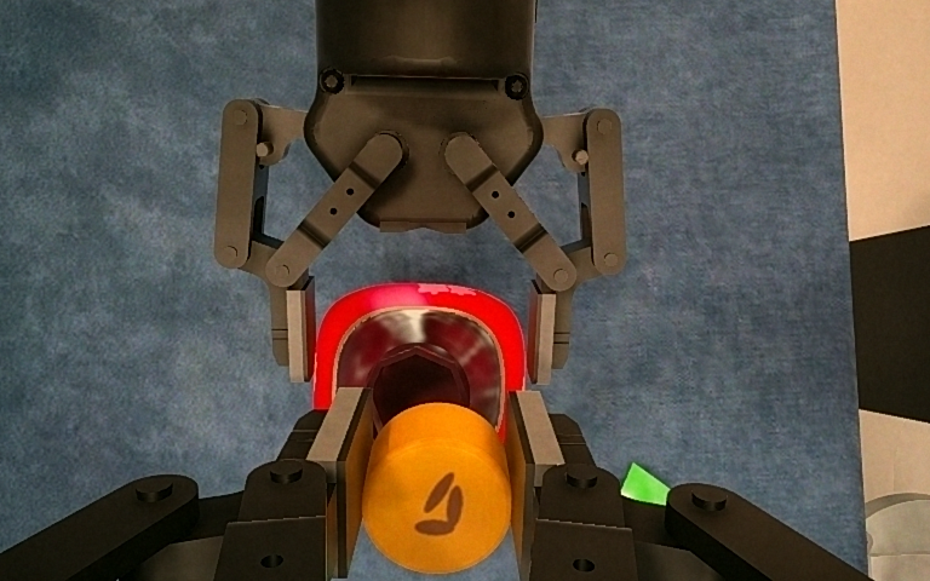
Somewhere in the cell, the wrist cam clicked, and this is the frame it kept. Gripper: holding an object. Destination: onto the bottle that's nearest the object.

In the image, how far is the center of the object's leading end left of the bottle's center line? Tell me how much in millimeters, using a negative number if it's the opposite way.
-5
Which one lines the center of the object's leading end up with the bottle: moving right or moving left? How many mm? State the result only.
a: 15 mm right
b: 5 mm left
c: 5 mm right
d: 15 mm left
b
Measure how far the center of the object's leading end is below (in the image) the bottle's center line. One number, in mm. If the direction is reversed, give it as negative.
13
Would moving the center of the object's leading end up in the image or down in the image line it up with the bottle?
Up
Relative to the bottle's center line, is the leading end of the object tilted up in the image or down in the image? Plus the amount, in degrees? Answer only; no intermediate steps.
Up, 17 degrees
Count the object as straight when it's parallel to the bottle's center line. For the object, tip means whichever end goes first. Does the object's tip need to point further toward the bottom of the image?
Yes
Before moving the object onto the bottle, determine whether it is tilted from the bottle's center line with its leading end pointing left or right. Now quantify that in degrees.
Right, 1 degree
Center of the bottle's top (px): x=415, y=403
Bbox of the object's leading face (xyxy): [368, 402, 506, 528]
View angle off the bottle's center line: 6 degrees
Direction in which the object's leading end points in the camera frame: [-0.03, -0.24, 0.97]
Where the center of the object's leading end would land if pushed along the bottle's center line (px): x=438, y=461
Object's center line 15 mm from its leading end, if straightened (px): x=438, y=481
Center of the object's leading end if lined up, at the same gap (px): x=414, y=405
